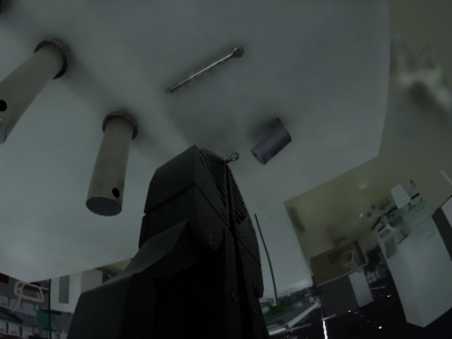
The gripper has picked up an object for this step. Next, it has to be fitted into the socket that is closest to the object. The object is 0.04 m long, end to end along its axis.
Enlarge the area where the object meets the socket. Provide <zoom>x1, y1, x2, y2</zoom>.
<zoom>190, 120, 290, 220</zoom>
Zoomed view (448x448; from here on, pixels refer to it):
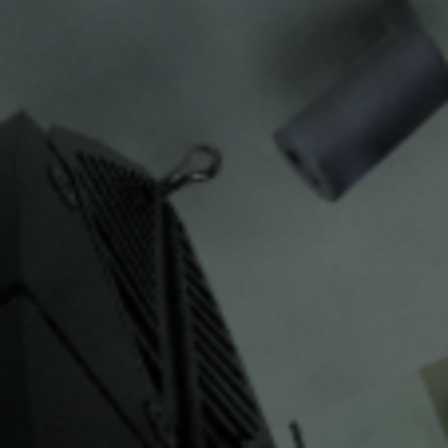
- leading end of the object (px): x=218, y=149
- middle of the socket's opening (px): x=303, y=167
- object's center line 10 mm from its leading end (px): x=167, y=184
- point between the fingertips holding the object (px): x=91, y=240
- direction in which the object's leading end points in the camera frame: [0.82, -0.57, 0.04]
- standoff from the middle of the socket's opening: 8.6 mm
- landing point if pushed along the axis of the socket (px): x=258, y=115
